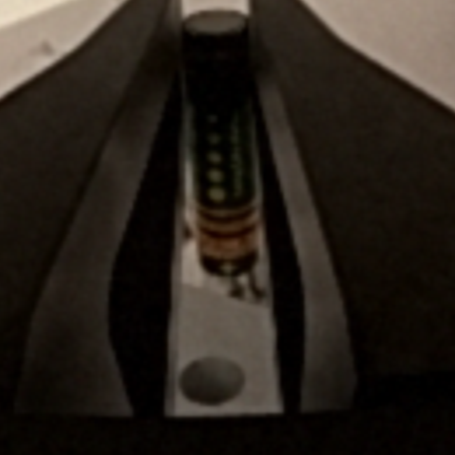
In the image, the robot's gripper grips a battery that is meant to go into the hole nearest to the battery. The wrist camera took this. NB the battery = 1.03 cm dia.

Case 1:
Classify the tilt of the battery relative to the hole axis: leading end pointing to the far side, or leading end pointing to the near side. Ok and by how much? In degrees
far side, 2 deg
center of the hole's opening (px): [211, 380]
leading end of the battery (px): [229, 261]
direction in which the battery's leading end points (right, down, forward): [0.07, 0.89, 0.46]
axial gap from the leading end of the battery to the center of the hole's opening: 26.2 mm
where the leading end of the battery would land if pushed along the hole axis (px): [235, 370]
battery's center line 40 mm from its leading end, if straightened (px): [216, 34]
